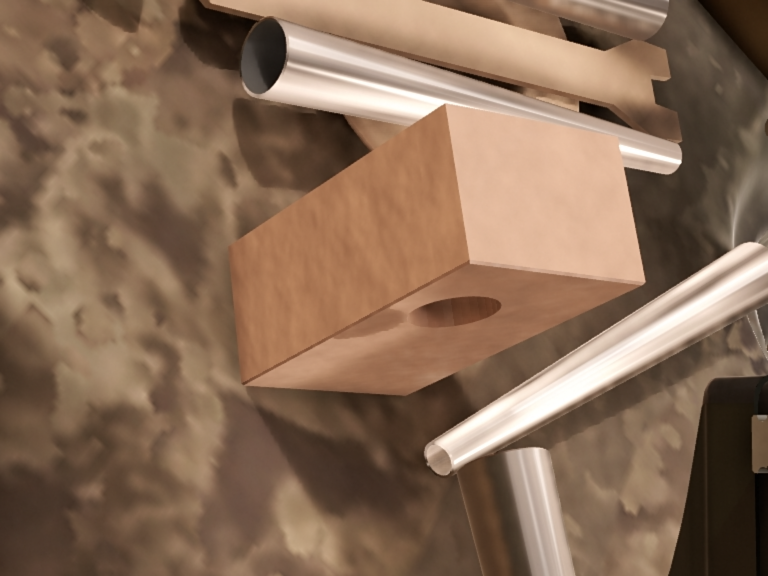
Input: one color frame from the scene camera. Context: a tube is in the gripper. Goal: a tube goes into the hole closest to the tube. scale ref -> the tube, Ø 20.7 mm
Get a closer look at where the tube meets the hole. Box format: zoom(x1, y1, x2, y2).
zoom(300, 216, 660, 576)
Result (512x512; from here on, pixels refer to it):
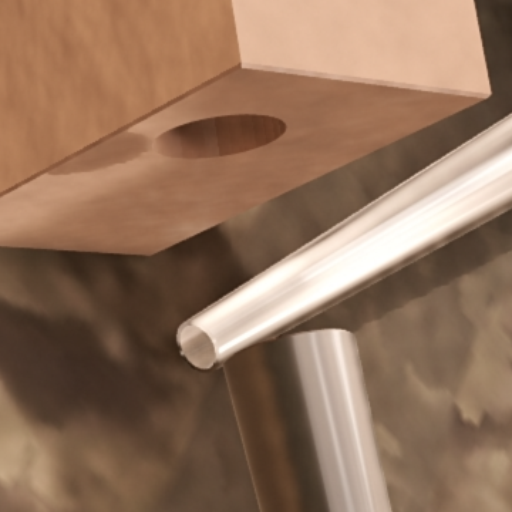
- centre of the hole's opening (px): [219, 137]
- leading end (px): [288, 349]
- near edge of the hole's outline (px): [215, 116]
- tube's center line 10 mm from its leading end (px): [303, 412]
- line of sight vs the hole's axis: 73°
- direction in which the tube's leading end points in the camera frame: [-0.20, -0.92, 0.33]
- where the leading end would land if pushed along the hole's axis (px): [254, 131]
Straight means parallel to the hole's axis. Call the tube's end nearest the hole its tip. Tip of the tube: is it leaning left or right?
Left.
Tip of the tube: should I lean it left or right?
Right.
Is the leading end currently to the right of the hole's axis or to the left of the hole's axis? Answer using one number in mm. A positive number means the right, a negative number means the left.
5.6
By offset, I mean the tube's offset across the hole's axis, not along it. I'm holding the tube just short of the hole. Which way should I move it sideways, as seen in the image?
Left.
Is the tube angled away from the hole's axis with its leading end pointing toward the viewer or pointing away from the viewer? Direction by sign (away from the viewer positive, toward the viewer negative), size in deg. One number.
1
